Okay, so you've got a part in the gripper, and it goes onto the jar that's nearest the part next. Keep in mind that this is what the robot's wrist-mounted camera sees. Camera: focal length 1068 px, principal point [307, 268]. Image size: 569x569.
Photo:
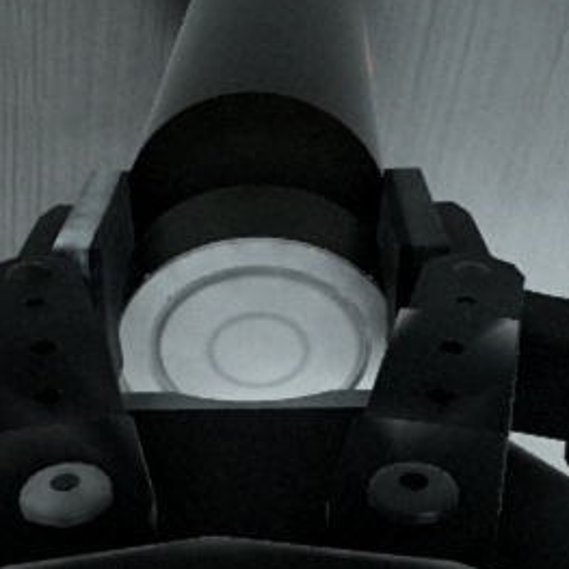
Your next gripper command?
Swing the part's tail end 4 degrees left and 9 degrees closer to the camera, pivoting on its leading end. Shift the part 2 mm left and 10 mm closer to the camera. Then guide it straight on.
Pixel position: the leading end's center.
[258, 293]
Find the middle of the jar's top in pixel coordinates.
[256, 217]
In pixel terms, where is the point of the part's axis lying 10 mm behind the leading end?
[258, 338]
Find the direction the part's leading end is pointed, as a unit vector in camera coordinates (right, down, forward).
[-0.04, -0.64, 0.77]
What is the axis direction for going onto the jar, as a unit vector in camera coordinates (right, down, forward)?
[0.02, -0.50, 0.86]
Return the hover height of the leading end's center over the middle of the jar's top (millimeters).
5 mm
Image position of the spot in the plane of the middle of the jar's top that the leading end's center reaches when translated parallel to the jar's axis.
[260, 275]
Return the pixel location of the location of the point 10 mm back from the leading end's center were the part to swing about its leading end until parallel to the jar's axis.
[254, 329]
